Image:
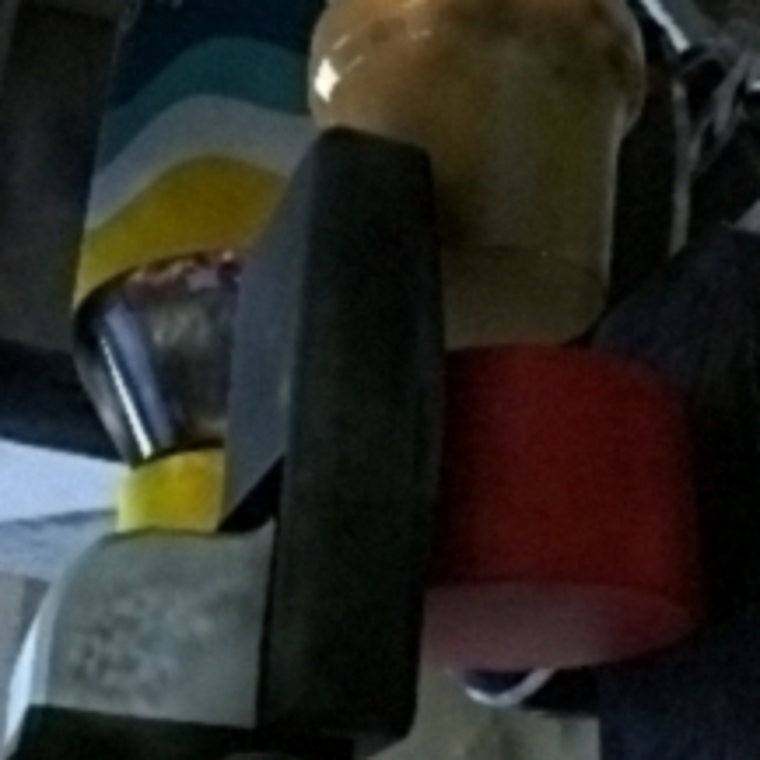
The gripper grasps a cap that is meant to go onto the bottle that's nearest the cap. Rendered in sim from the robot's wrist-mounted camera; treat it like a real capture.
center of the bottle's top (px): (480, 307)
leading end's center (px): (508, 419)
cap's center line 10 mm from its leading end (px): (511, 563)
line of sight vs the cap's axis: 67 degrees
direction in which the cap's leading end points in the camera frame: [-0.01, -0.85, 0.53]
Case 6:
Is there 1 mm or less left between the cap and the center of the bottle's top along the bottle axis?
no
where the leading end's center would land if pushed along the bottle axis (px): (506, 290)
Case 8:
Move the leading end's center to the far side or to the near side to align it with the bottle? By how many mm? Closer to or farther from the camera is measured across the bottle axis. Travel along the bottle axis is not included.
far side, 2.6 mm
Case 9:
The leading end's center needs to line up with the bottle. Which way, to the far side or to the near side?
far side
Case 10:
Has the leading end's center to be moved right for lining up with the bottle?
no
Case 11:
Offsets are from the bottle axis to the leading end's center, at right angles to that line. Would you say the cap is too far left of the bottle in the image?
No
